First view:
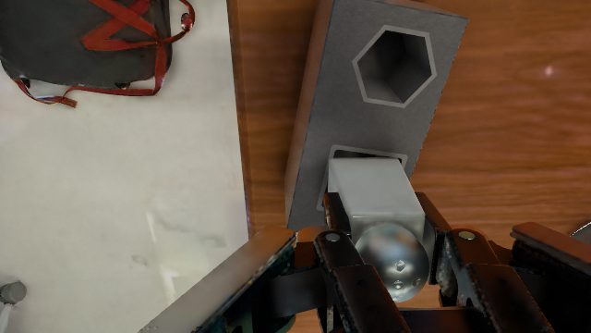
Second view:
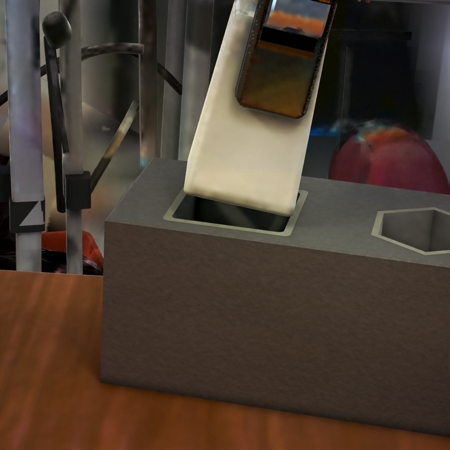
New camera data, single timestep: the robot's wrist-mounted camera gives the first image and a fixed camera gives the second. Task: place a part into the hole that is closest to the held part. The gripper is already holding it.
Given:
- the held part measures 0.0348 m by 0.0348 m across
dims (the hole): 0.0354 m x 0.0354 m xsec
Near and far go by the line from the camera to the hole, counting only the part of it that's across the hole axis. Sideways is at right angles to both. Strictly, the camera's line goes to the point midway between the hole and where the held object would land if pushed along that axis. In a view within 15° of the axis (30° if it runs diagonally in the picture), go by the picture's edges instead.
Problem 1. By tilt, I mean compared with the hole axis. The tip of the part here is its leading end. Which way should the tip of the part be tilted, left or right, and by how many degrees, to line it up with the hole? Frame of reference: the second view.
Right, 9 degrees

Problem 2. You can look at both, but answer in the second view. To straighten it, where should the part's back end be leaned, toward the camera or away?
It should be leaned toward the camera.
